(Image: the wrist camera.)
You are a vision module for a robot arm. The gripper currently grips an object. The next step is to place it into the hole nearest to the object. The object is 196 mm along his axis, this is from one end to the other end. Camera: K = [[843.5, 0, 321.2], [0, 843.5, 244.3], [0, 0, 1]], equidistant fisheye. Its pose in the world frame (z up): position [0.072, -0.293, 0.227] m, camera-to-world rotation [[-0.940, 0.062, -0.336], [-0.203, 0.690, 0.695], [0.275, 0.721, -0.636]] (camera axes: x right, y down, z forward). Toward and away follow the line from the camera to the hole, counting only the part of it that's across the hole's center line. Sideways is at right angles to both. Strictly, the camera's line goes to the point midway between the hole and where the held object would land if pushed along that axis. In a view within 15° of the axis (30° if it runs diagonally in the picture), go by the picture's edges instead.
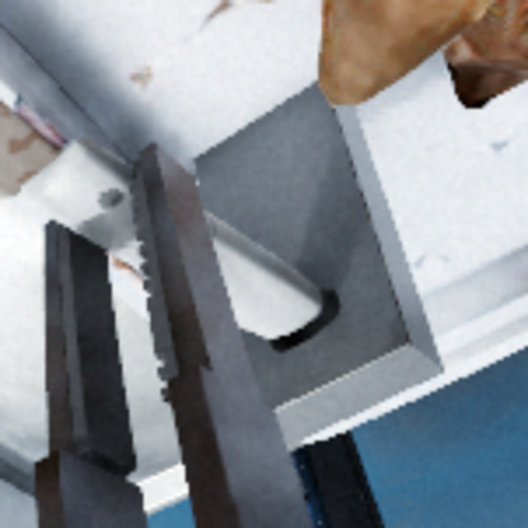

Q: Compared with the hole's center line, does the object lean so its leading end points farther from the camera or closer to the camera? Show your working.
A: If it were straight, the object would be seen about 41° from end-on
It's seen about 33° from end-on
Its tail end leans 41 - 33 = 8° closer to the camera, so its leading end points farther from the camera
So: farther
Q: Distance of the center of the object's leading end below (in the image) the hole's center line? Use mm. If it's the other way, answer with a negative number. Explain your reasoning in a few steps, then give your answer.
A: Leading end at (300, 318), hole at (303, 320)
Gap along the axis ≈ 1.6 mm
Pushed straight in, it lands at (303, 320)
Its miss has a component of 0.4 px down in the image
Scale that way ≈ 3.71 px/mm
Offset = 0.4 / 3.71 = 0.1 mm
So: 0.1
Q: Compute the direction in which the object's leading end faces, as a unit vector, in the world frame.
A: [-0.67, 0.73, -0.15]
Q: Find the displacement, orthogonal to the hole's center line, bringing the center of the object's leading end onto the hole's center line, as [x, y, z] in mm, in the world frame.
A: [0.0, 0.0, -0.1]
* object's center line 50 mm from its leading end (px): (195, 253)
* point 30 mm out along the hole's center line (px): (237, 273)
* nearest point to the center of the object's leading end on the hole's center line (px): (300, 317)
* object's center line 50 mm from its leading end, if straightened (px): (181, 233)
